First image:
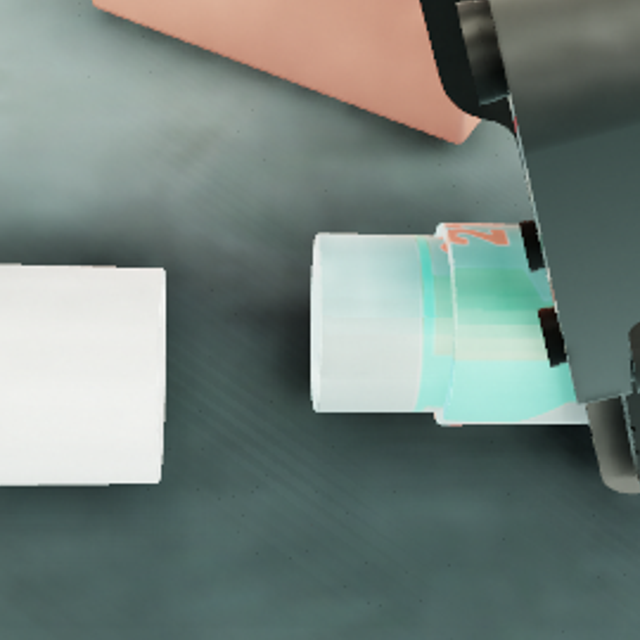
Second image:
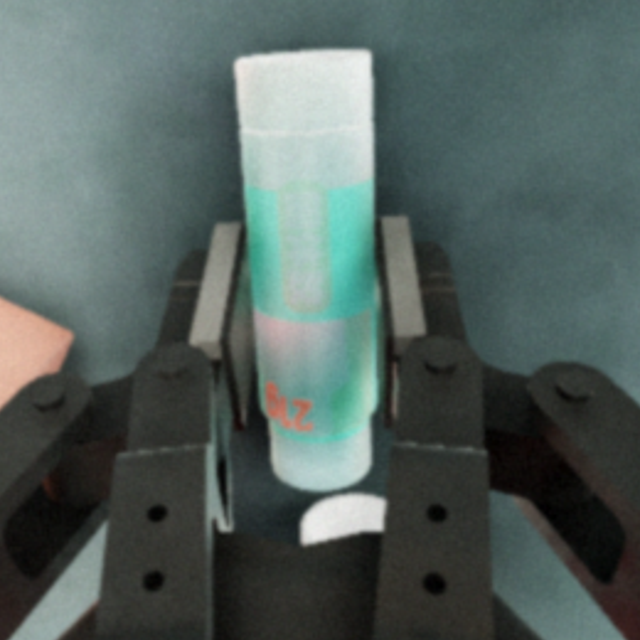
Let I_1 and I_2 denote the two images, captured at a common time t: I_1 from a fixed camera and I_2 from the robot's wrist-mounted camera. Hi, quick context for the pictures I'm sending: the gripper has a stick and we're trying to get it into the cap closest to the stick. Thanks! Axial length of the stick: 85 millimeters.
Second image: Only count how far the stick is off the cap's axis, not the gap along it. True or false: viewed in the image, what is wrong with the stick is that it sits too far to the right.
False

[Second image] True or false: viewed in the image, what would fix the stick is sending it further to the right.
True

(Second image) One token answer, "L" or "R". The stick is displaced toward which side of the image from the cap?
L

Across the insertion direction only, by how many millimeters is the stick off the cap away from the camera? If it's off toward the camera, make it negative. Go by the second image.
-2.3 mm

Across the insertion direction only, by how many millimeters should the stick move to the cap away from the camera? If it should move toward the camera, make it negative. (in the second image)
+2.3 mm

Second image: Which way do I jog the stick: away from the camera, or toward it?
away
